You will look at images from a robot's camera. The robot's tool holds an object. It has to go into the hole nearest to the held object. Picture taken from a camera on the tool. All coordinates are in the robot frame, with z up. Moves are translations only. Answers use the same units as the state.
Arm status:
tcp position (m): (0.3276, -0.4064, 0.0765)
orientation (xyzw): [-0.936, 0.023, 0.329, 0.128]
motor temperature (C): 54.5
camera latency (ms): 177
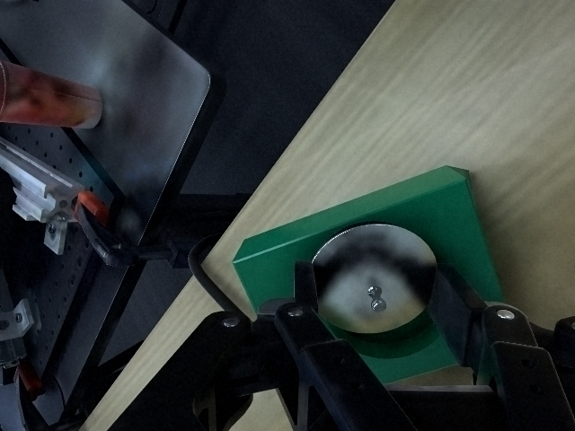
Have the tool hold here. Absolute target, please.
(0.3276, -0.4064, 0.0765)

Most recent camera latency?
177 ms
